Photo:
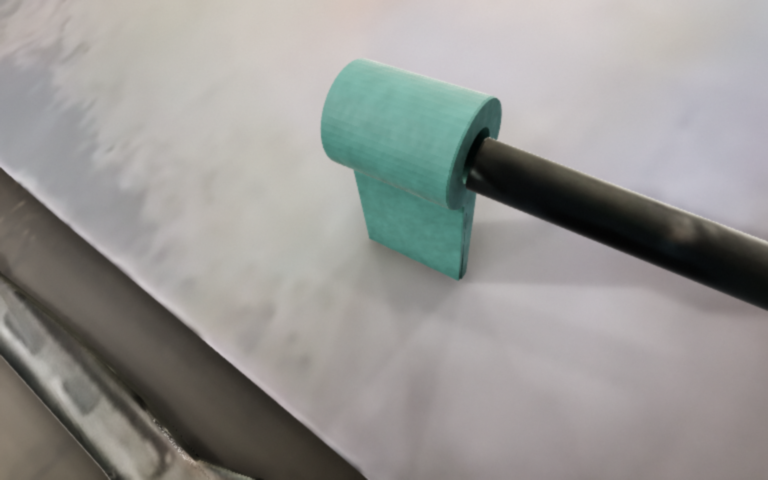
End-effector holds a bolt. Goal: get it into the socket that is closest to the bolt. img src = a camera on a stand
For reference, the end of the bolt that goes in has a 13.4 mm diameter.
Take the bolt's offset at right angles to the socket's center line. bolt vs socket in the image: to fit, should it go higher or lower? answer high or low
high
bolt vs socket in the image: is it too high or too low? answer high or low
low
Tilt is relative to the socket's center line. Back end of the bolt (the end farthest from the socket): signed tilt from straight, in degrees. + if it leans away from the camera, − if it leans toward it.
10°
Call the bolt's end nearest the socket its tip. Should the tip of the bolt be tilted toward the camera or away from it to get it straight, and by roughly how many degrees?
Away from the camera, 10°
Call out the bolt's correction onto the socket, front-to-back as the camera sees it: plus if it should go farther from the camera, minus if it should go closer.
+5 mm
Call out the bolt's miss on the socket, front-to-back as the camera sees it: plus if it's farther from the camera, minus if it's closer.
-5 mm
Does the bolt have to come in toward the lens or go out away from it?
out
